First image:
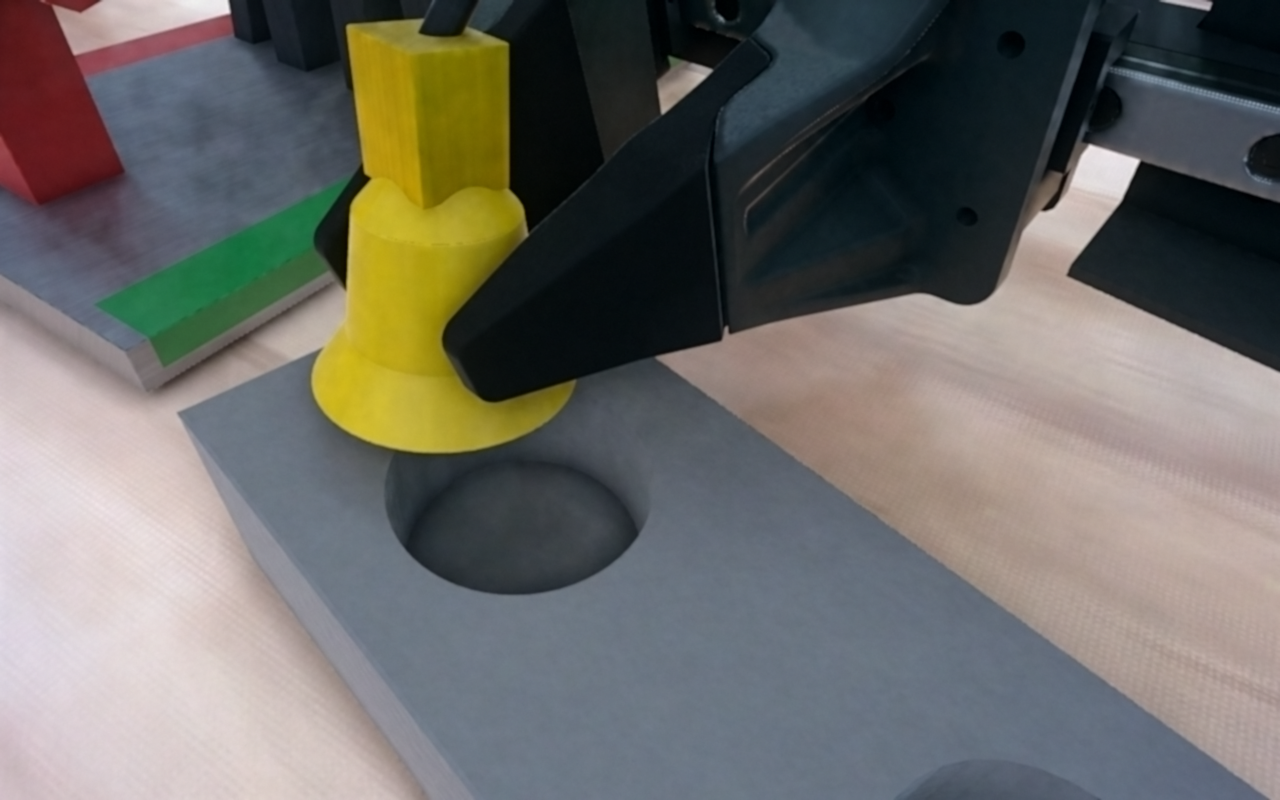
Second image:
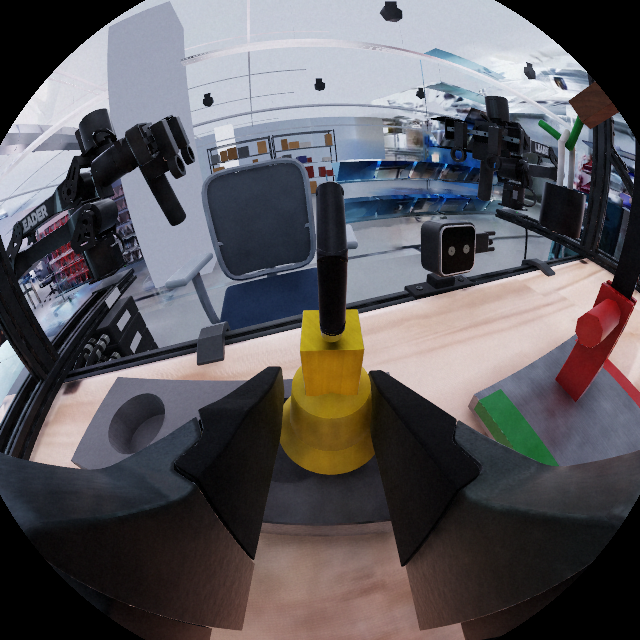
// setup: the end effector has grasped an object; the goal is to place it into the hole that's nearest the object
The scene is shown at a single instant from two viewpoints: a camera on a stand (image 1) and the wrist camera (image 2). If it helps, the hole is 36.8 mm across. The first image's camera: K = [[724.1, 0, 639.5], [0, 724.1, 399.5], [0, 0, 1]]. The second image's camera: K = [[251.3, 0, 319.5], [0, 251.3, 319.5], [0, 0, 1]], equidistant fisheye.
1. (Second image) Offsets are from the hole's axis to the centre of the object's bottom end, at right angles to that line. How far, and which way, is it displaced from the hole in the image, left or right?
15.5 mm right
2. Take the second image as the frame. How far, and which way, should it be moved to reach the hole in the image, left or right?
15.5 mm left
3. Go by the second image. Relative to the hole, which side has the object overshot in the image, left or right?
Right
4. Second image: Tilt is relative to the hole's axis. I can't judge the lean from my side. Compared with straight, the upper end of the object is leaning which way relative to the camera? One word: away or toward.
toward
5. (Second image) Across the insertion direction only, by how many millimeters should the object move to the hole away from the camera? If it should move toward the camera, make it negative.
+4.8 mm
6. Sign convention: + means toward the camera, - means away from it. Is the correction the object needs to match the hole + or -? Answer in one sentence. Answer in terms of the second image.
The correction is -.
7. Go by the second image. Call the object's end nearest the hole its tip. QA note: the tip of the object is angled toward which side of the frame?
Left
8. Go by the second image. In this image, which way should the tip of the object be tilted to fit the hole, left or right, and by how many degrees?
Right, 2.5 degrees
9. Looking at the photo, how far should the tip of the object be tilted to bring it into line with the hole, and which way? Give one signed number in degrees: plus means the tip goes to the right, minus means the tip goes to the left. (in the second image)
2.5°
